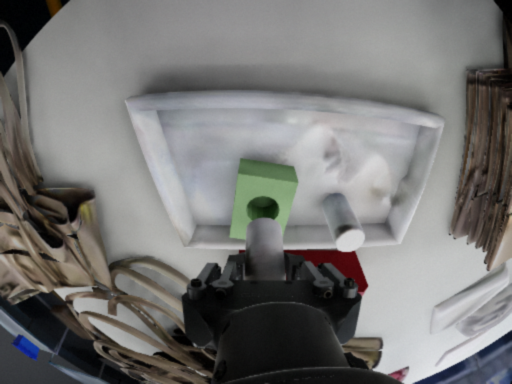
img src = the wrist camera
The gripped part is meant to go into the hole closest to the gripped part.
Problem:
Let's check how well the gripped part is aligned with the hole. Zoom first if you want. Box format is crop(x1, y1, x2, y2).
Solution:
crop(210, 170, 370, 330)
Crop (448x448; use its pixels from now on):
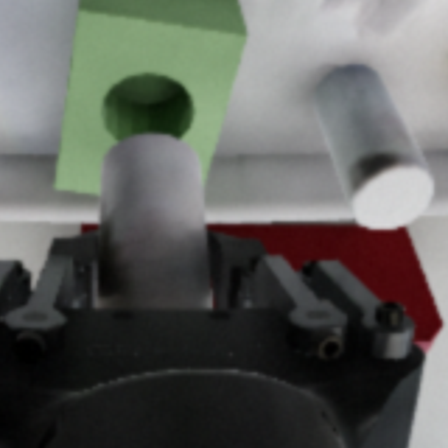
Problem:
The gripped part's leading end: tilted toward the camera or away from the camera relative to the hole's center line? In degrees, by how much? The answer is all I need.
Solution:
Toward, 9°
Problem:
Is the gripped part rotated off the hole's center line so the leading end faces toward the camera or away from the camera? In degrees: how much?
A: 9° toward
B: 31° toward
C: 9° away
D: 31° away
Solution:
A
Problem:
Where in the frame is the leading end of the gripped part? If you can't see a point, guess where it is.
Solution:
(150, 162)
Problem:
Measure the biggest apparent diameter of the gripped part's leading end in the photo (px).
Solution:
95 px
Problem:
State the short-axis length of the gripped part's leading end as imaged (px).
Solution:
62 px
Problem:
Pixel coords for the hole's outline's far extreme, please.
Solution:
(148, 149)
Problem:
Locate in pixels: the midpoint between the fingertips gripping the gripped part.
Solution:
(151, 235)
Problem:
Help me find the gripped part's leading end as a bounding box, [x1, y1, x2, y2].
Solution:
[103, 130, 198, 192]
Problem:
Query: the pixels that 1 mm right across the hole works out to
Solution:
2.5
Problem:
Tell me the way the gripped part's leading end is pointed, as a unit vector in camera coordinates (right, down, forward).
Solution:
[0.00, -0.65, 0.76]
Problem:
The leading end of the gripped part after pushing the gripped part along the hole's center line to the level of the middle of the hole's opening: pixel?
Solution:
(149, 107)
